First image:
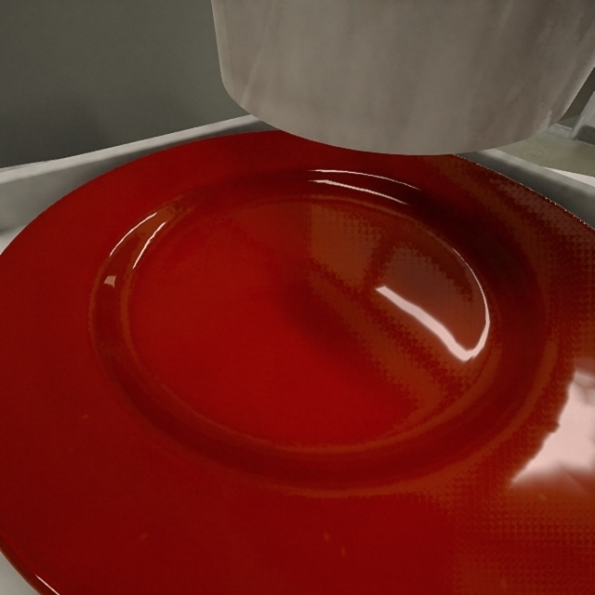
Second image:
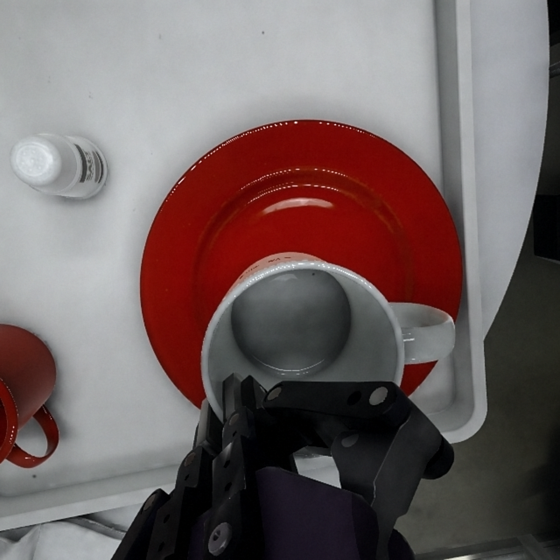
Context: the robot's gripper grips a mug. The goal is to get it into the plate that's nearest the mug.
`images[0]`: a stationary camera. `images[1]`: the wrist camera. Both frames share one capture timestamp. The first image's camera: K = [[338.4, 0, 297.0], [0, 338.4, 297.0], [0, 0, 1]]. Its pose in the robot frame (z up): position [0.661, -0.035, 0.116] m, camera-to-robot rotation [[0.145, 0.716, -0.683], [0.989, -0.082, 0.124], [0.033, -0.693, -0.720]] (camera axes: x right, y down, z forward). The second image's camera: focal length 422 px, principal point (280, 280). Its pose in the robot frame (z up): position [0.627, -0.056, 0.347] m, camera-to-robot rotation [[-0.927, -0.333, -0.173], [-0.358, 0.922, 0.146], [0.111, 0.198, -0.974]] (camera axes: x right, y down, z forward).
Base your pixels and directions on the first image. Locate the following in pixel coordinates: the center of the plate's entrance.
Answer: (301, 236)
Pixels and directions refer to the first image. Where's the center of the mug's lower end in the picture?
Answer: (388, 64)
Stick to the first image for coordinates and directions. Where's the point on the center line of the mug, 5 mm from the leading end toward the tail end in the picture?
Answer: (393, 39)
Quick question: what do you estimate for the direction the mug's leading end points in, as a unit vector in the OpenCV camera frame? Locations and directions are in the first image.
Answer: [0.01, 0.60, 0.80]
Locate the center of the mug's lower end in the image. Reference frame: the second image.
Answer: (290, 317)
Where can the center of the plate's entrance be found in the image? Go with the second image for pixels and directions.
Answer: (317, 286)
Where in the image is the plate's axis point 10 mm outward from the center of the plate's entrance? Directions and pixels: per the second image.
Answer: (320, 289)
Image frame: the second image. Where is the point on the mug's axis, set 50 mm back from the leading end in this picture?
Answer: (295, 336)
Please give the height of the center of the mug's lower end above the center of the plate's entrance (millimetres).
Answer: 69.9 mm
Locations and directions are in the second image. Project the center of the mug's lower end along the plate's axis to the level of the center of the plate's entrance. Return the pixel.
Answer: (278, 292)
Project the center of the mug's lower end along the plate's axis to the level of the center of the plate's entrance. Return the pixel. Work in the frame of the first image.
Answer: (348, 275)
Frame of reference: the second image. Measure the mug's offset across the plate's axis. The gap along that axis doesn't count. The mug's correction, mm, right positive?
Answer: 31.0 mm
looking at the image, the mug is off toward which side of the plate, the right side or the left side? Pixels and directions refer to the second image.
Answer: the left side
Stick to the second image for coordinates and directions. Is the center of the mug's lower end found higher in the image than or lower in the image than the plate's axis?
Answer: Lower
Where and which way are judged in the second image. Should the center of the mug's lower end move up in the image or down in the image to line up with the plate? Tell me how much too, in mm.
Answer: Up, 3.3 mm
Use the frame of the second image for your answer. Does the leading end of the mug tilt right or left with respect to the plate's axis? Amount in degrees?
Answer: Right, 5 deg
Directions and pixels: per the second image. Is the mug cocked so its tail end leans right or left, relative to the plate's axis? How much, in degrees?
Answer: Left, 5 deg
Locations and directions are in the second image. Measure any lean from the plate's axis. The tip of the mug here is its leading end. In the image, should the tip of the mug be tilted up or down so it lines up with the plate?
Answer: up
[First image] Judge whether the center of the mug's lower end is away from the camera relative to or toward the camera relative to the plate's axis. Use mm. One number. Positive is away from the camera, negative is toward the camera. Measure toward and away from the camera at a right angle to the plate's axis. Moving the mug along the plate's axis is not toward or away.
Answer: -22.9
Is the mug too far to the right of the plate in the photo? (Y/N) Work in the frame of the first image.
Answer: Y
